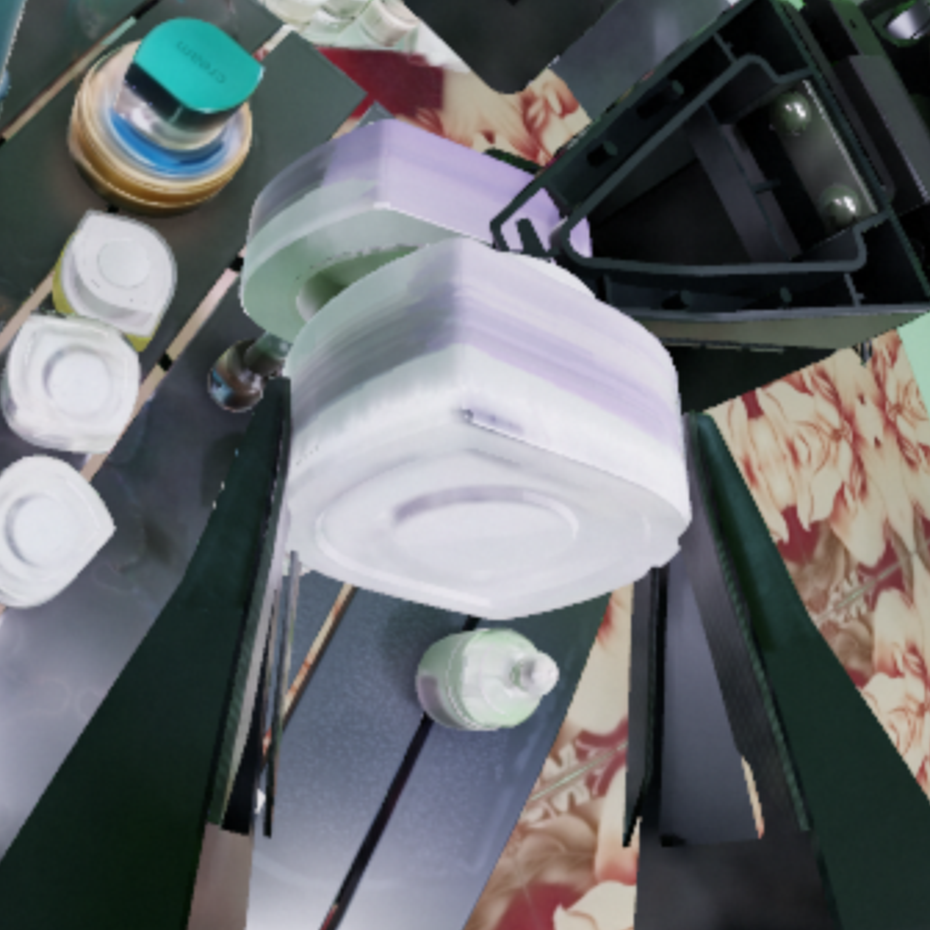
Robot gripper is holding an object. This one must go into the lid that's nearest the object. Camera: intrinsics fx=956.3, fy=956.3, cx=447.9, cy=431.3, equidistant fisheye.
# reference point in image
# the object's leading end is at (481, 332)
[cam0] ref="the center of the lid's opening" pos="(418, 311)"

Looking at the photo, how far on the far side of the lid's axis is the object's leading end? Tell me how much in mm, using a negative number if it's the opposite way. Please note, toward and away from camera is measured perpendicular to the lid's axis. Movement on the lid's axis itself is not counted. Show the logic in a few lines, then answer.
Leading end at (481, 332), lid at (418, 311)
Gap along the axis ≈ 7.2 mm
Pushed straight in, it lands at (481, 288)
Its miss has a component of 24.0 px to the near side
Scale that way ≈ 2.87 px/mm
Offset = 24.0 / 2.87 = 8.4 mm
Final answer: -8.4

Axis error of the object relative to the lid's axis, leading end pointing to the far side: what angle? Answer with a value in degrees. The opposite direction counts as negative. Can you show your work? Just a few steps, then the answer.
If it were straight, the object would be seen about 66° from end-on
It's seen about 53° from end-on
Its back end leans 66 - 53 = 13° to the near side, so its leading end points to the far side
Final answer: 13

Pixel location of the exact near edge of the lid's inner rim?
(414, 252)

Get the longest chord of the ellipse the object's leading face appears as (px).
245 px

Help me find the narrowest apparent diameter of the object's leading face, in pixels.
147 px

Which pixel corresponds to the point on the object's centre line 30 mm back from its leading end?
(484, 519)

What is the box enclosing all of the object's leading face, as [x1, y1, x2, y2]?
[358, 250, 602, 398]

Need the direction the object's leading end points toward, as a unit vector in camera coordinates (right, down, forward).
[0.00, -0.86, 0.51]

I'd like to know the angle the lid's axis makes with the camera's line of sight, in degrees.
65°

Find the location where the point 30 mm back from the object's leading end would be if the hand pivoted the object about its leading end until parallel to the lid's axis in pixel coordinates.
(480, 535)
